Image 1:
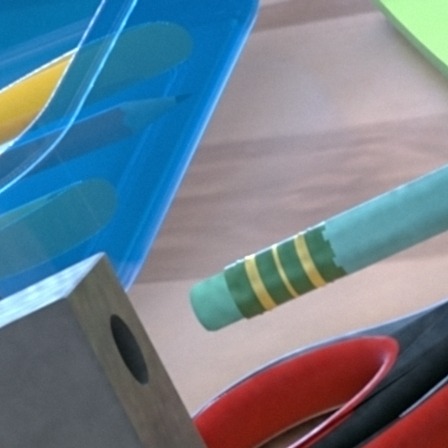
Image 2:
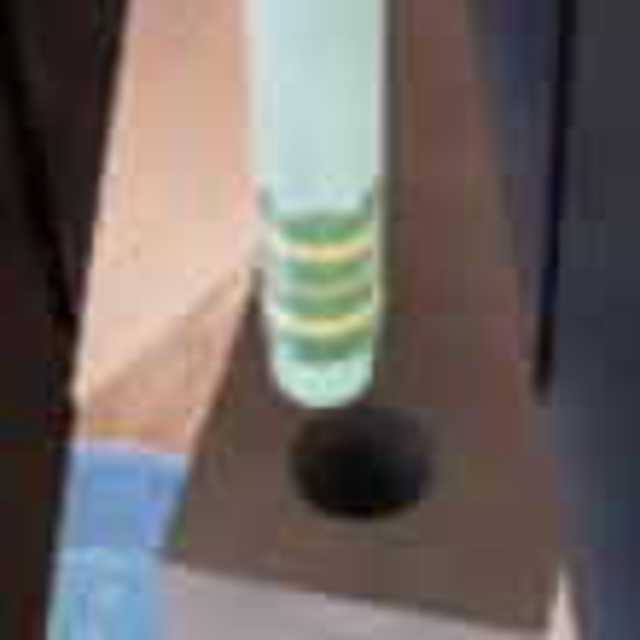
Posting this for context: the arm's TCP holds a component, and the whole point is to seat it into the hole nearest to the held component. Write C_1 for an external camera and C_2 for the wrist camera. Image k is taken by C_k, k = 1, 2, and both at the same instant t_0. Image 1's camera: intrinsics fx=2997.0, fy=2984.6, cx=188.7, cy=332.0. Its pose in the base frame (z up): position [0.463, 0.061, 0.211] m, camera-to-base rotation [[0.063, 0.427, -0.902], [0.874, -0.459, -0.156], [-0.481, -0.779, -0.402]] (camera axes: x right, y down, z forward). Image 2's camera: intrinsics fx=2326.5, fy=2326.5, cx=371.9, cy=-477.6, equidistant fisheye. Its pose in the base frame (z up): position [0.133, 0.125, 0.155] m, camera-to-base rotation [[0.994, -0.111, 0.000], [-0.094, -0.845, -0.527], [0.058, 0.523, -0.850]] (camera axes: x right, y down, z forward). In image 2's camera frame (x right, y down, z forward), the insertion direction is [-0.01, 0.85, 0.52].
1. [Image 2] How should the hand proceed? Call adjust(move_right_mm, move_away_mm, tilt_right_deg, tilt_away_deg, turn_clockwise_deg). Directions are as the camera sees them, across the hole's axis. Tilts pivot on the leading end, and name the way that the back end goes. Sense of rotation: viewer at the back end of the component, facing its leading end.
adjust(2.5, -0.2, 0, -1, 0)
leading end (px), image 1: (197, 311)
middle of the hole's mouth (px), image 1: (129, 349)
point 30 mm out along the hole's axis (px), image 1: (343, 249)
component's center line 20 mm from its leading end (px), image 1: (341, 246)
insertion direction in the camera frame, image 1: [-0.88, 0.41, 0.25]
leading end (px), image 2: (323, 374)
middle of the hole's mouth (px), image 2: (361, 461)
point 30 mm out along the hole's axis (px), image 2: (363, 164)
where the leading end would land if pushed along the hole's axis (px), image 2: (324, 458)
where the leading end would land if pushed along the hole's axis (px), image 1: (131, 342)
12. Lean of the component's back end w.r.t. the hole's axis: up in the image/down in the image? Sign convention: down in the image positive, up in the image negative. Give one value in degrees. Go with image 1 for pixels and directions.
1
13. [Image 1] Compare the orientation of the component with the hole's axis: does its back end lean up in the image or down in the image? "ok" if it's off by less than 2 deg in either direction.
ok
